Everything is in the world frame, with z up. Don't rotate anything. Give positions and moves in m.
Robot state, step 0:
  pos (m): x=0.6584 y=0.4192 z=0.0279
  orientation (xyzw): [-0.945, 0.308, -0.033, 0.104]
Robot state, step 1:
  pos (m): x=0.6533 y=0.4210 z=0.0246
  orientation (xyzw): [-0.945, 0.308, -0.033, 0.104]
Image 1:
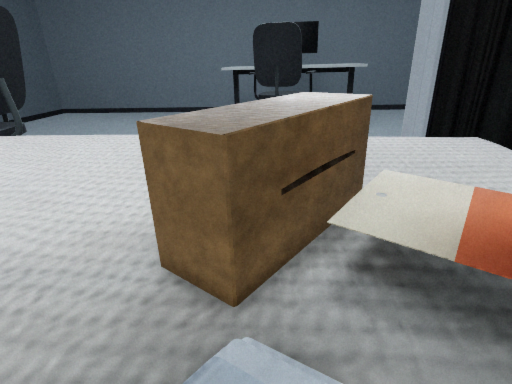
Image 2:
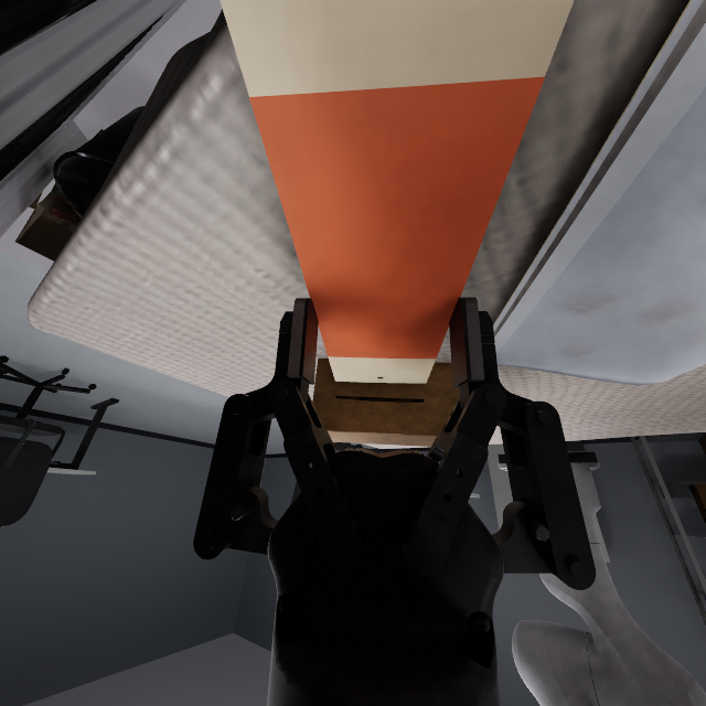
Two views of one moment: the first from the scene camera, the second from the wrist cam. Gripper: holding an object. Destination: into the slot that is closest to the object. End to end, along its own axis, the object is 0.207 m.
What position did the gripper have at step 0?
x=0.6584 y=0.4192 z=0.0279
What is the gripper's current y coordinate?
0.4210
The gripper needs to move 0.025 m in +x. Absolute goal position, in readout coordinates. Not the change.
x=0.6783 y=0.4210 z=0.0246
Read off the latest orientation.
[-0.945, 0.308, -0.033, 0.104]
